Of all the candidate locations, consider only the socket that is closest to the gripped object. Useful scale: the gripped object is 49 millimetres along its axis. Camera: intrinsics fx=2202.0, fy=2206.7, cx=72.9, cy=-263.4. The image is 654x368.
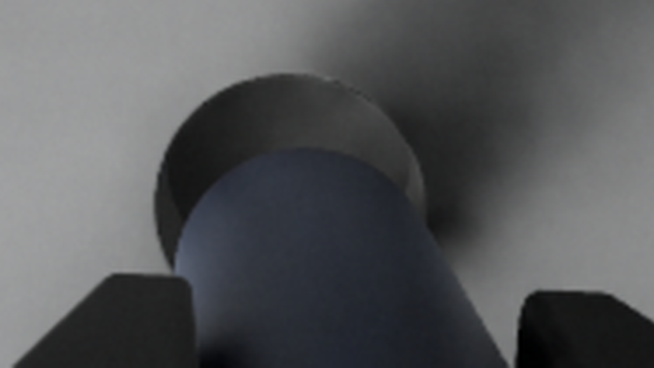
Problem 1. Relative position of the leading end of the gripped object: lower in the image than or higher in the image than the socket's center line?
lower

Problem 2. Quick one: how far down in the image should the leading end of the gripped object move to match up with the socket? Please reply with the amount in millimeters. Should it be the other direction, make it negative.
-3

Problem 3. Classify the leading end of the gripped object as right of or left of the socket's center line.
right

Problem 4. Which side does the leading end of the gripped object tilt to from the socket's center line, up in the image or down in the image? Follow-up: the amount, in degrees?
down, 1°
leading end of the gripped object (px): (304, 276)
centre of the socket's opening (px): (289, 207)
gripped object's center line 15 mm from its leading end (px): (327, 344)
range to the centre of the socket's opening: 14.3 cm
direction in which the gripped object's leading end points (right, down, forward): [0.02, 0.00, 1.00]
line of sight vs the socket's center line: 13°

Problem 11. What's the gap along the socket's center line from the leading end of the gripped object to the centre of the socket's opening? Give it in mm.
Can't tell exactly from nearly end-on: roughly 0 to 11 mm. A look from the side would help.
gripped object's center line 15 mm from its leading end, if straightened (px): (309, 349)
